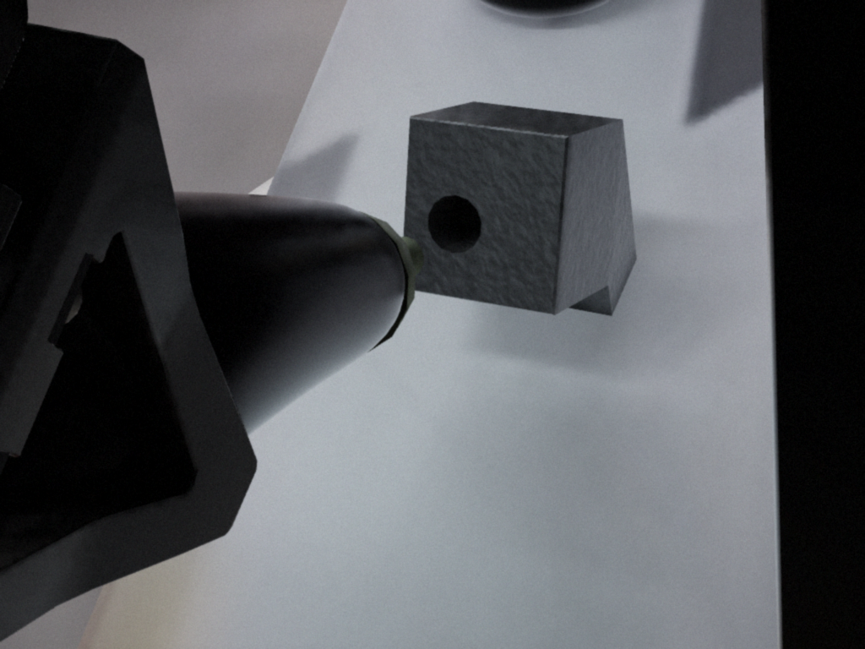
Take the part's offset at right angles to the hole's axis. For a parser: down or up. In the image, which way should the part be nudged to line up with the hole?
up

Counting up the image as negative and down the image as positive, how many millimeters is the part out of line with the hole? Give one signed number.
+2.6 mm

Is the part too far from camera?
Yes

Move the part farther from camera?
No
